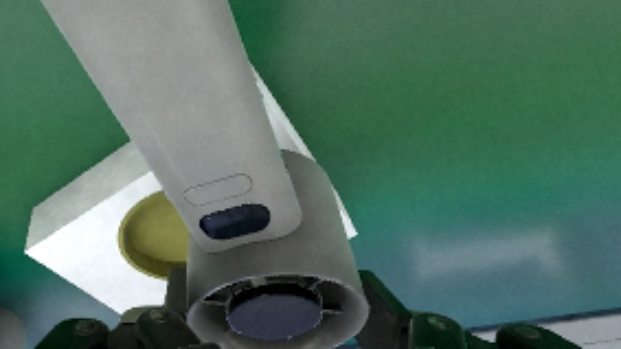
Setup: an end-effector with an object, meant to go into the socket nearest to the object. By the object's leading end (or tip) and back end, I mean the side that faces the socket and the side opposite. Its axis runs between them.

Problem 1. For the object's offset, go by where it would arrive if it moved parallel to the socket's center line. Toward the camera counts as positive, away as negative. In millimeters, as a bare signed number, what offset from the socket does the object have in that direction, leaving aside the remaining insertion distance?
22

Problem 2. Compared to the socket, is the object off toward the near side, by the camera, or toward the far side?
Toward the near side, 22 mm.

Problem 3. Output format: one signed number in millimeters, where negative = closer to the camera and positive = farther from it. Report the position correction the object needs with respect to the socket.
22

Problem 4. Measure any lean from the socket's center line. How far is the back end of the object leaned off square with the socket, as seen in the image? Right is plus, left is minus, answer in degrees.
-7°

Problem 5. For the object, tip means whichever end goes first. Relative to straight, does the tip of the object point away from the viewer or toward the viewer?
toward

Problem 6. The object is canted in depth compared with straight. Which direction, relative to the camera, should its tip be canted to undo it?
Away from the camera

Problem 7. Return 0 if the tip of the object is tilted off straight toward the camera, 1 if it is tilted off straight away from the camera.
0

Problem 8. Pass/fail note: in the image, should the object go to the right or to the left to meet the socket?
To the left
